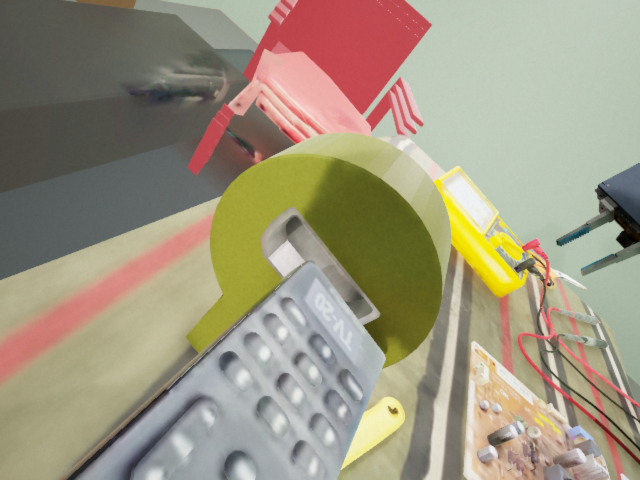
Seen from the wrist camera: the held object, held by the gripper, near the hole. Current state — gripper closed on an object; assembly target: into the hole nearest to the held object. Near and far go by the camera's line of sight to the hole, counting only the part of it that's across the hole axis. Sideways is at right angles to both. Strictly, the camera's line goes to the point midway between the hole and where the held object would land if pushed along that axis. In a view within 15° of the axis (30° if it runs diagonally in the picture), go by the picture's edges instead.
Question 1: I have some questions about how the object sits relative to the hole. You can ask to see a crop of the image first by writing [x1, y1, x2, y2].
[150, 100, 530, 480]
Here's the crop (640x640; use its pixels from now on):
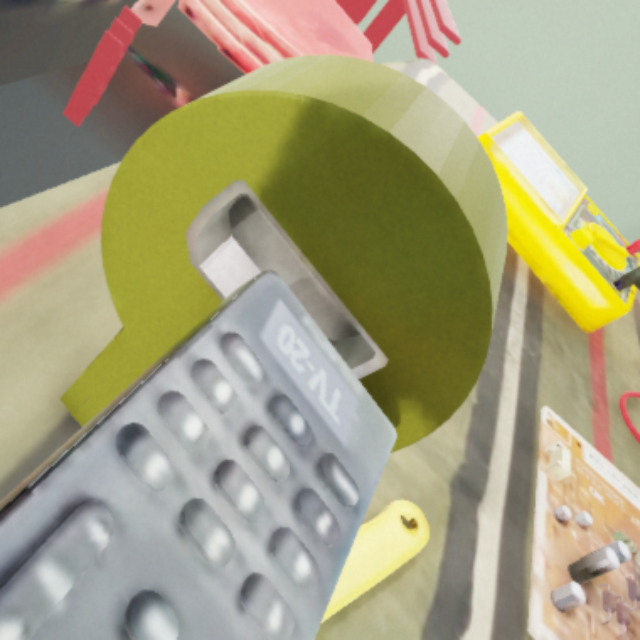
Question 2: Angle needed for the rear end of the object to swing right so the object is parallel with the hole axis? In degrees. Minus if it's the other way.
3
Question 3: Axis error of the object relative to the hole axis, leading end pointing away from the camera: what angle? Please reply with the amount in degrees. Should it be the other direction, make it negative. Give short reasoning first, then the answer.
Leading end at (303, 368)
50 mm back along its center line: (173, 553)
If it were straight, that would be at (186, 568)
The difference has a component of 4.2 px closer to the camera
At about 4.1 px/mm, that's 4.2 / 4.1 = 1.0 mm
Its rear end leans asin(1.0 / 50) = 1° that way, so its leading end points farther from the camera
Answer: 1
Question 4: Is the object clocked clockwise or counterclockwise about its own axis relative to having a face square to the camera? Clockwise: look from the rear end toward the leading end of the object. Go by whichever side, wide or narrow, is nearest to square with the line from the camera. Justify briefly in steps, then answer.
Across its leading end, its midline runs from (240, 285) to (364, 449)
Square to the camera, that would run from (220, 307) to (389, 431)
So it's rolled about 21° clockwise
Answer: clockwise
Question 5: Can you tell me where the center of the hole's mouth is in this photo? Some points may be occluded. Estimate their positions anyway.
(276, 297)
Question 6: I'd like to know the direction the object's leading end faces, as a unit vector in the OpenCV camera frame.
[0.39, -0.36, 0.85]
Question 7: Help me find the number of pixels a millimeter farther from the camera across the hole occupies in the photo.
3.5
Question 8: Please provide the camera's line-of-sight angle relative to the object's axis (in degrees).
40
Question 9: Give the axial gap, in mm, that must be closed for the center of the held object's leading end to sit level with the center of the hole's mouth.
17.6 mm
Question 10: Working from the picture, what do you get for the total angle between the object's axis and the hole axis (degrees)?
3
